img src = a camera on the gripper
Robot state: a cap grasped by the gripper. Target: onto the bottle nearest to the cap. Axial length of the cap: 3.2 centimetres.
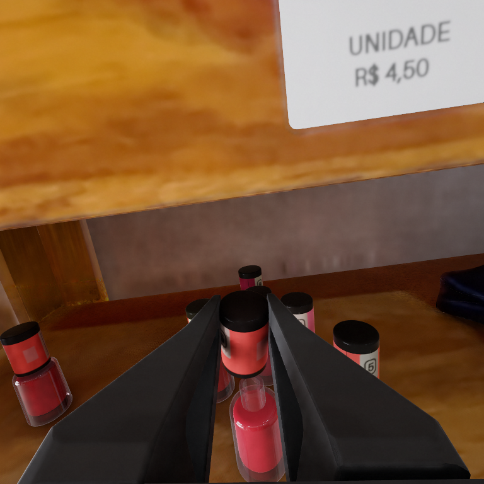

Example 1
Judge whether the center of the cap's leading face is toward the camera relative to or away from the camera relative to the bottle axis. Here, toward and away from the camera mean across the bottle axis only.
Toward
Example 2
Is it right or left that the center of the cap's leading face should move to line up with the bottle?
Right
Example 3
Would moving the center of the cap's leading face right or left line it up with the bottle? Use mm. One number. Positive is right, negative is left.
1.3
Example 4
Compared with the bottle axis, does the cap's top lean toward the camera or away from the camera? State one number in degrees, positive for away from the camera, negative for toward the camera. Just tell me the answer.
-10
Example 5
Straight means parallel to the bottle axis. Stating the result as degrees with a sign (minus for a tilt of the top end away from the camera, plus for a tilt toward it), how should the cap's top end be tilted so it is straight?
-10°
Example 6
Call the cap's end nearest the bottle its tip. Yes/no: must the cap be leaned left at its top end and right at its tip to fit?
yes
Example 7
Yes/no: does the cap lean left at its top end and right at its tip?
no
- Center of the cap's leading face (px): (244, 358)
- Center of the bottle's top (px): (251, 383)
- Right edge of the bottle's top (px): (263, 381)
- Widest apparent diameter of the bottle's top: 25 px
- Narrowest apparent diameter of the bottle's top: 19 px
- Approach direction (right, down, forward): [0.13, 0.96, 0.25]
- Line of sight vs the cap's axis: 41°
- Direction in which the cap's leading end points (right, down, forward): [0.01, 0.91, 0.41]
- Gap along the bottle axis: 21.9 mm
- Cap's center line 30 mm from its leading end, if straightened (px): (235, 301)
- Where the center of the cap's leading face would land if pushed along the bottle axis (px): (250, 395)
